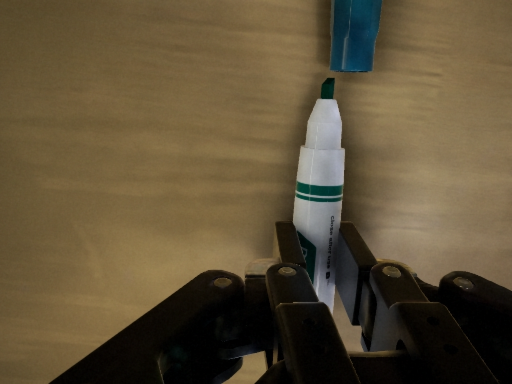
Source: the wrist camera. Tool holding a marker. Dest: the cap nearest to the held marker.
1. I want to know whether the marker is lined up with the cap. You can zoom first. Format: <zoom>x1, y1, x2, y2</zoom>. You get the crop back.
<zoom>260, 30, 380, 150</zoom>
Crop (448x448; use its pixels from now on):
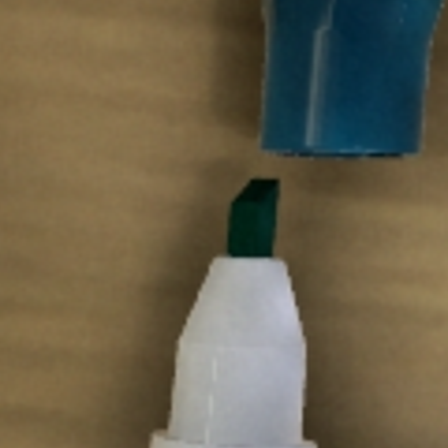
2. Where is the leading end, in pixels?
[260, 176]
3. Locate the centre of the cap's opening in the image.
[339, 154]
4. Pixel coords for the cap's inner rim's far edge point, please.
[337, 157]
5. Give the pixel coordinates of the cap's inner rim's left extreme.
[267, 152]
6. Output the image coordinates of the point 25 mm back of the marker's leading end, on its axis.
[237, 443]
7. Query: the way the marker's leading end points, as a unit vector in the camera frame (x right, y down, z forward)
[0.05, -0.98, -0.20]
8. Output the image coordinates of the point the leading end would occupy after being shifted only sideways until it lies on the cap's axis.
[337, 178]
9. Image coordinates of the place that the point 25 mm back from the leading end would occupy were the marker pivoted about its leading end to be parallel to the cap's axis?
[241, 442]
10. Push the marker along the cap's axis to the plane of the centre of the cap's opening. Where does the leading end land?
[261, 153]
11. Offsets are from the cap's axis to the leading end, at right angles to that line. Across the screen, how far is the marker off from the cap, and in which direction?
7.0 mm to the left
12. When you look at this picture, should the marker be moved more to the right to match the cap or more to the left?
right
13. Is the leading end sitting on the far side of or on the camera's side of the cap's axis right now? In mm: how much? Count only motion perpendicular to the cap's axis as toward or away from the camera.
Hard to tell from this view: probably between 10.0 mm to the camera's side and 17.0 mm to the far side. I'd look again from closer, or from another side.
